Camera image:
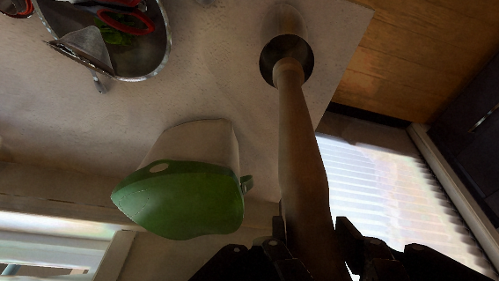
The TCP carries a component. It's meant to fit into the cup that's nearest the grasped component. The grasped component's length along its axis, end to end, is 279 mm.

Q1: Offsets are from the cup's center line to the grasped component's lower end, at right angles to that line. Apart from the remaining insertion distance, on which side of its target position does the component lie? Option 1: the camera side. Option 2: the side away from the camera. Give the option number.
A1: 1

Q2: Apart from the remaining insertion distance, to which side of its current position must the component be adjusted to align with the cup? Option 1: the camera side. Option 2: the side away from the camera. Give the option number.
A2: 2

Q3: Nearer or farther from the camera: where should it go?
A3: farther
